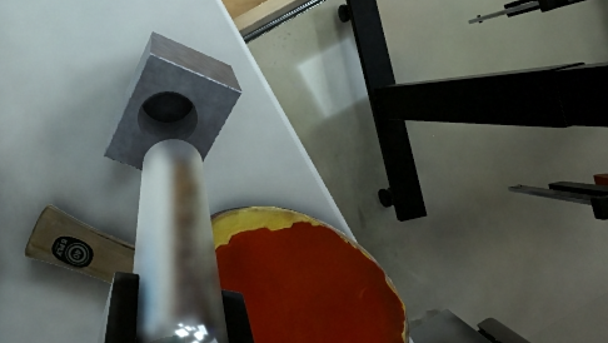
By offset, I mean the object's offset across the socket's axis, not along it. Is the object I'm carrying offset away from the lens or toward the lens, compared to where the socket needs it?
It's offset away from the lens.
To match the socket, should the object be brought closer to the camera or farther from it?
Closer
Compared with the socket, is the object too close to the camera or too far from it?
Too far
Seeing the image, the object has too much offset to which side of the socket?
The right
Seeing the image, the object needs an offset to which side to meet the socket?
The left
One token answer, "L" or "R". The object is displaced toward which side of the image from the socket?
R
